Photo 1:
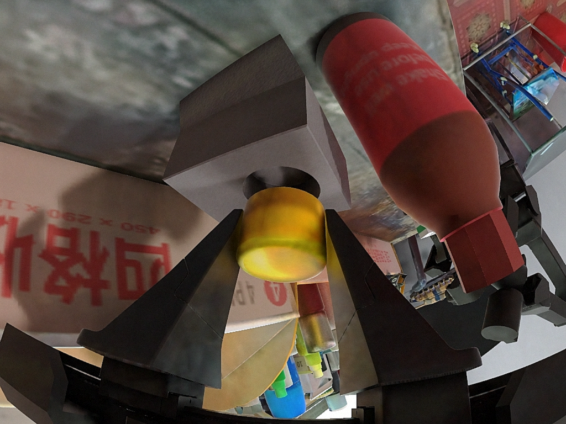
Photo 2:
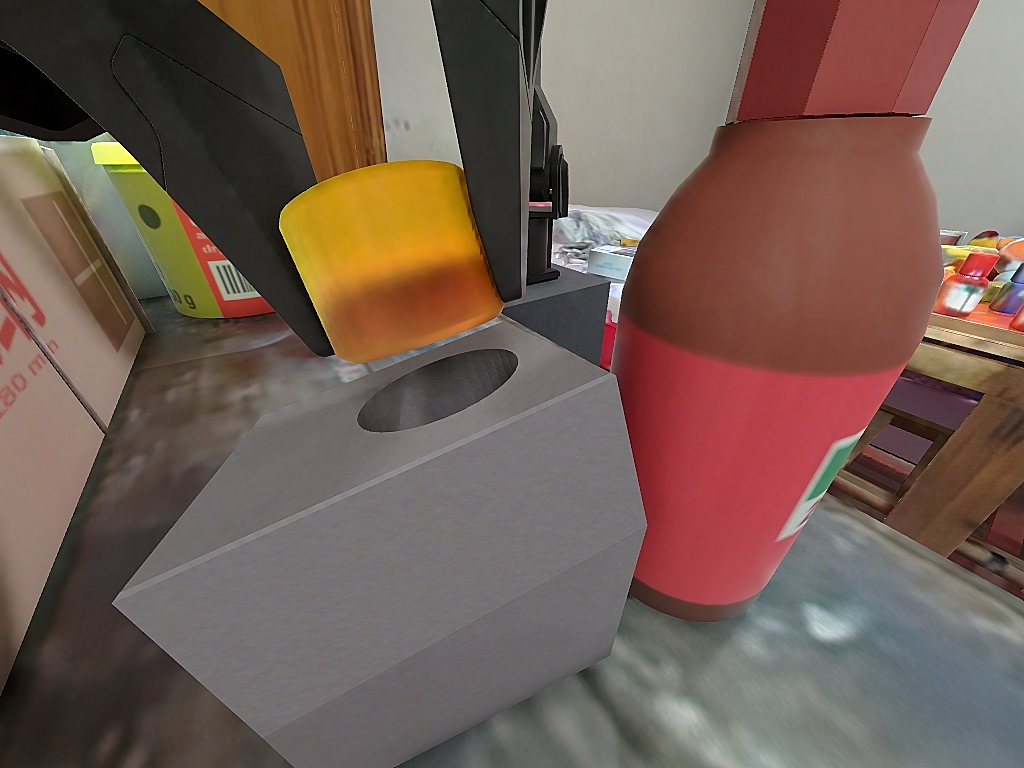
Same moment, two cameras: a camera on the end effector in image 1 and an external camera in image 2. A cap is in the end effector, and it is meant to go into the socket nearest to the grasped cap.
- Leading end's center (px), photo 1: (284, 211)
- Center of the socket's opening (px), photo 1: (281, 191)
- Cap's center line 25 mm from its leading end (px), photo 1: (280, 263)
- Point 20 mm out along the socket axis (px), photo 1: (279, 231)
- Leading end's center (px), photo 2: (428, 336)
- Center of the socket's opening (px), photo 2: (438, 383)
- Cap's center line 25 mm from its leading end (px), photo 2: (379, 205)
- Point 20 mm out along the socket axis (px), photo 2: (399, 291)
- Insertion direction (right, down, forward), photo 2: [0.29, 0.87, 0.39]
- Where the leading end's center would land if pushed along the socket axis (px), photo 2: (447, 381)
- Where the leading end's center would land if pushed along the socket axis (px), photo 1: (285, 191)

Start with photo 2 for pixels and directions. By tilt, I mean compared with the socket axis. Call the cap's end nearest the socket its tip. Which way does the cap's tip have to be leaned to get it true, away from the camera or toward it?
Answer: Away

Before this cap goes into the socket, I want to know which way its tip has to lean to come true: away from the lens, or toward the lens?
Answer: Away from the lens

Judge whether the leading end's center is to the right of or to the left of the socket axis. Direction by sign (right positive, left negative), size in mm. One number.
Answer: +1.8

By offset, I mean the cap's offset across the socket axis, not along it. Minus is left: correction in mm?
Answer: -1.8 mm

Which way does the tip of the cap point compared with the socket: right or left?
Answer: Left

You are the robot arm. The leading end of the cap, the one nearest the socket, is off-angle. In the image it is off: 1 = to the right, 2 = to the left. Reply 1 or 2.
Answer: 2
